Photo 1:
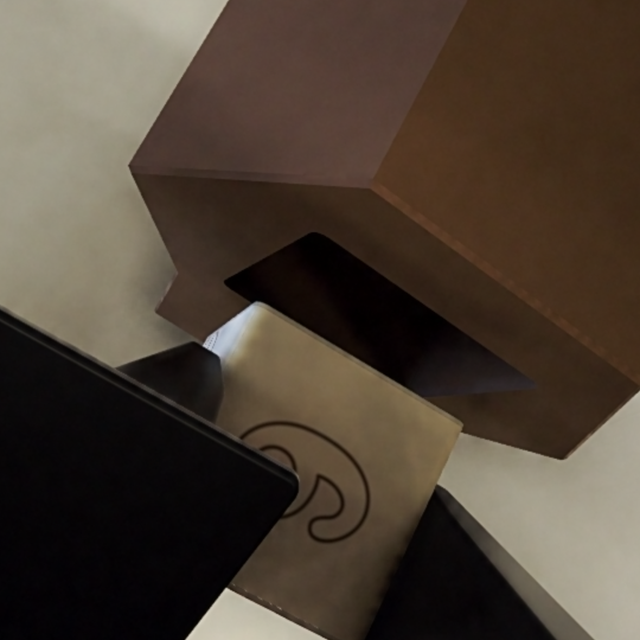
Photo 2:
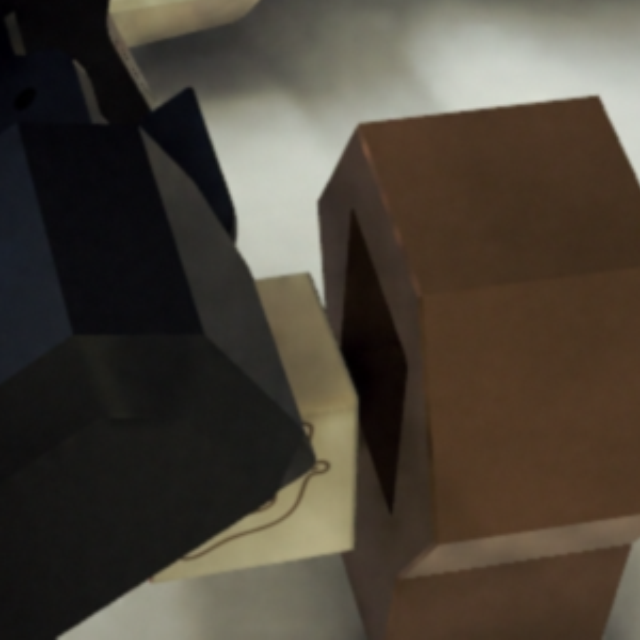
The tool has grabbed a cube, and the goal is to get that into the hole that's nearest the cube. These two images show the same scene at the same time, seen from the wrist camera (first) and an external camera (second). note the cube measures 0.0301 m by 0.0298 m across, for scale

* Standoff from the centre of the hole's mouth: 6 mm
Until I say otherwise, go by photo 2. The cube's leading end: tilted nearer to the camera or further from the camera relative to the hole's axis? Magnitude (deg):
0 degrees
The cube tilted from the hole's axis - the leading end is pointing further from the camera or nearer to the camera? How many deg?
0 degrees
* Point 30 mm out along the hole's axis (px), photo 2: (166, 389)
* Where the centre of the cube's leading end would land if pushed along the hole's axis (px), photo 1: (343, 340)
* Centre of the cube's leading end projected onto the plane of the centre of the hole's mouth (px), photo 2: (369, 404)
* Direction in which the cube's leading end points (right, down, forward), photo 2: [0.97, -0.14, 0.21]
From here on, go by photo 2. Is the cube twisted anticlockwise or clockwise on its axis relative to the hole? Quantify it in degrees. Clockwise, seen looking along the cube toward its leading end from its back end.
Anticlockwise, 6 degrees
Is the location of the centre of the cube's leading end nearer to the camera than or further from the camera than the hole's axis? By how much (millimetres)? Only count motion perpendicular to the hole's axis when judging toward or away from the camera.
Further, 6 mm
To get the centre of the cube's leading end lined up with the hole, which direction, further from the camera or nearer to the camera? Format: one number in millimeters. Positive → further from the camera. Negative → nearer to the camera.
-6
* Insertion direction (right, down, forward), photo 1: [0.45, -0.86, 0.22]
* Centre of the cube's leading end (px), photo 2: (331, 410)
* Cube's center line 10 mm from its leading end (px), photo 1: (291, 442)
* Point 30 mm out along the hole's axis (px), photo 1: (257, 544)
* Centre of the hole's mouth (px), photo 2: (371, 361)
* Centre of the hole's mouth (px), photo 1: (366, 330)
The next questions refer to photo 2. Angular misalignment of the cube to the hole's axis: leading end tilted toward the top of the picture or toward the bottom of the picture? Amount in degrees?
Up, 1 degree
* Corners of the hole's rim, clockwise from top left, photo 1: (220, 282), (316, 229), (544, 388), (400, 399)
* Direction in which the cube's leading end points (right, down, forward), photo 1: [0.45, -0.87, 0.20]
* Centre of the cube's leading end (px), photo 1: (324, 376)
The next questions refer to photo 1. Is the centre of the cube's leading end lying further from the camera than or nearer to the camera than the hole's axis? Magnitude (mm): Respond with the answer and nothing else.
Further, 8 mm
